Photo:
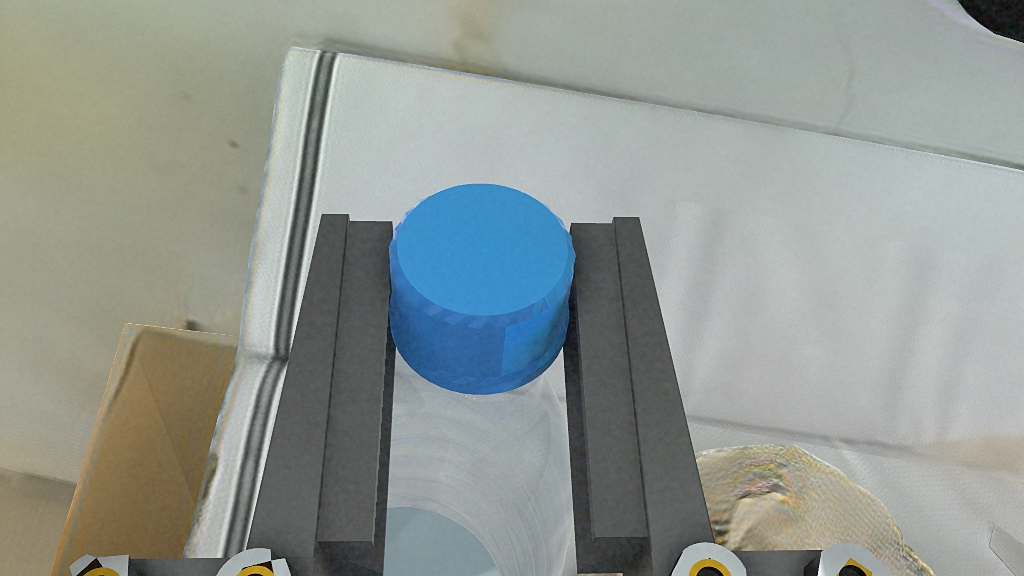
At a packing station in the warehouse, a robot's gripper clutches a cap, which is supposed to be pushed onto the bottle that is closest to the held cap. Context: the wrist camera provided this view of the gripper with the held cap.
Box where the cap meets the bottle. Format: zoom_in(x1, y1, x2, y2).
zoom_in(330, 120, 630, 420)
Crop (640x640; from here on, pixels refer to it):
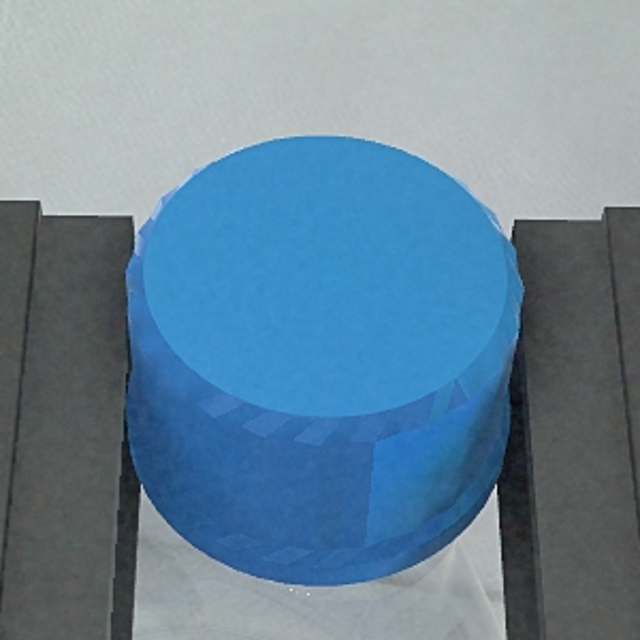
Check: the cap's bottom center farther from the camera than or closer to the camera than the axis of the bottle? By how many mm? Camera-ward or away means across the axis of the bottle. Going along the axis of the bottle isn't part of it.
farther, 1.2 mm
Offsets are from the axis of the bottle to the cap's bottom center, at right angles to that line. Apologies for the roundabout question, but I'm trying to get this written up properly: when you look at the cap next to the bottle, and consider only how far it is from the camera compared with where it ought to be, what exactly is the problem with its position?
It's too far from the camera
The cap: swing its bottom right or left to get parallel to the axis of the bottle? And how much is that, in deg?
left, 7.0 deg
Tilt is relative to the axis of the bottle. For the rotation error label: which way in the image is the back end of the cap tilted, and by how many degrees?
Left, 7.0°
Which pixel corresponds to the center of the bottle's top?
(329, 464)
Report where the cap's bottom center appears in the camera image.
(318, 420)
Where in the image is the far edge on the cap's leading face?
(359, 278)
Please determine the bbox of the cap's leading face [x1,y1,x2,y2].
[128, 274, 505, 586]
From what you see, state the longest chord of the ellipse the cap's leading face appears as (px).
378 px
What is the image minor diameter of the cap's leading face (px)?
311 px
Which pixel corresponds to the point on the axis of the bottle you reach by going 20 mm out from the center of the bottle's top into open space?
(368, 331)
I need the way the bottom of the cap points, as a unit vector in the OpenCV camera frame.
[-0.06, 0.59, 0.80]
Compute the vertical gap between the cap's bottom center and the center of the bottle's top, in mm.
4.3 mm
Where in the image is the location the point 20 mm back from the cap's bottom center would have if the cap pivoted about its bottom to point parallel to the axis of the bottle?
(357, 279)
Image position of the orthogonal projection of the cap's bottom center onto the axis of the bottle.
(337, 438)
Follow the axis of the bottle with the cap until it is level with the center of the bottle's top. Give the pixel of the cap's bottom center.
(311, 447)
